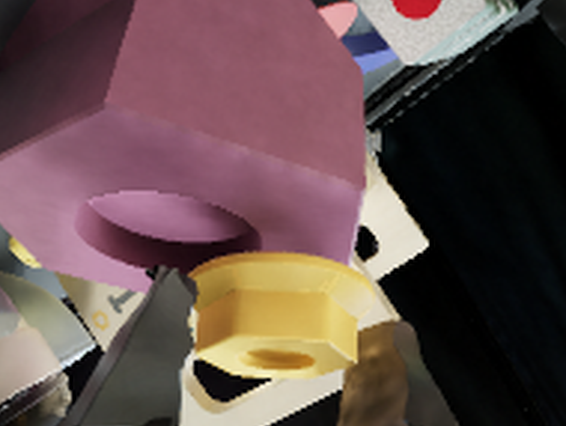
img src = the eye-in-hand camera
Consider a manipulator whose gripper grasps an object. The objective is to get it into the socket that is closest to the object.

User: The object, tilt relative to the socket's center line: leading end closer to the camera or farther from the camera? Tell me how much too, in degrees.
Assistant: 3° farther

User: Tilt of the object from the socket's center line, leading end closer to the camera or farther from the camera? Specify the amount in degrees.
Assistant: 3° farther
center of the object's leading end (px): [279, 292]
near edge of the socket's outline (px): [161, 192]
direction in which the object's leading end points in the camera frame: [0.04, -0.85, 0.52]
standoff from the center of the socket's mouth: 8.7 mm
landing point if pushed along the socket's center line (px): [281, 249]
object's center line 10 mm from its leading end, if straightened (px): [276, 345]
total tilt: 3°
